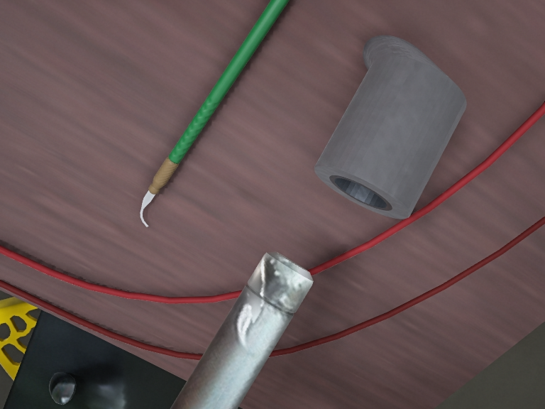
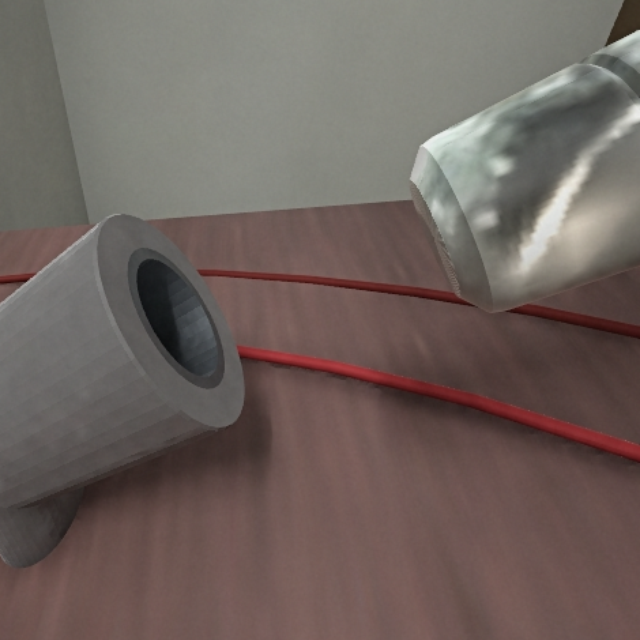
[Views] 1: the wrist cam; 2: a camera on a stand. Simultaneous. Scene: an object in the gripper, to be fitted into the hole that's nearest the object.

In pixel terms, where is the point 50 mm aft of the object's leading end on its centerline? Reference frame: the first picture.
[224, 374]
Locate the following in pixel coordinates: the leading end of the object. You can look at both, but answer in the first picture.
[292, 262]
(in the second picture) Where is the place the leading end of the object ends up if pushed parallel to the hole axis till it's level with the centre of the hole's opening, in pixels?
[187, 365]
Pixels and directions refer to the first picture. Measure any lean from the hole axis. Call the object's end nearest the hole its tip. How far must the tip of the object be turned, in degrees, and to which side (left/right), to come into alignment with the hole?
3 degrees, left
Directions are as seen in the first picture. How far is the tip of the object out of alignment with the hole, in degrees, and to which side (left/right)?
3 degrees, right
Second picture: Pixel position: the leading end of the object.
[433, 238]
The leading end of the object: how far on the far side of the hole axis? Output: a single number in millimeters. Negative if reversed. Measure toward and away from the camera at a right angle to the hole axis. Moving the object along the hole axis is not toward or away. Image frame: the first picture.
-0.6
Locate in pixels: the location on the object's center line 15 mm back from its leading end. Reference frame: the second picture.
[596, 170]
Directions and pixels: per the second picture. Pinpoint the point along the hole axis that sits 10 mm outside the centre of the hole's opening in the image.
[229, 287]
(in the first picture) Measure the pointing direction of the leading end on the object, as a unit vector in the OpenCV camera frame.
[0.52, -0.85, 0.03]
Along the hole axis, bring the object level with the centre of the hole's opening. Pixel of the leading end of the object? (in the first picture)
[337, 180]
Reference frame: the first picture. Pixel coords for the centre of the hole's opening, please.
[360, 193]
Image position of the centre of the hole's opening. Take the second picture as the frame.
[180, 316]
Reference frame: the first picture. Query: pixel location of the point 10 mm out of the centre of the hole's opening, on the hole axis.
[348, 215]
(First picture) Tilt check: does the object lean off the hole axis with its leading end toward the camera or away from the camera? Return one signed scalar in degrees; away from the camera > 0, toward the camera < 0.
-5
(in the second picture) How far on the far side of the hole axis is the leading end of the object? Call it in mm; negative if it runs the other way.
-6.7
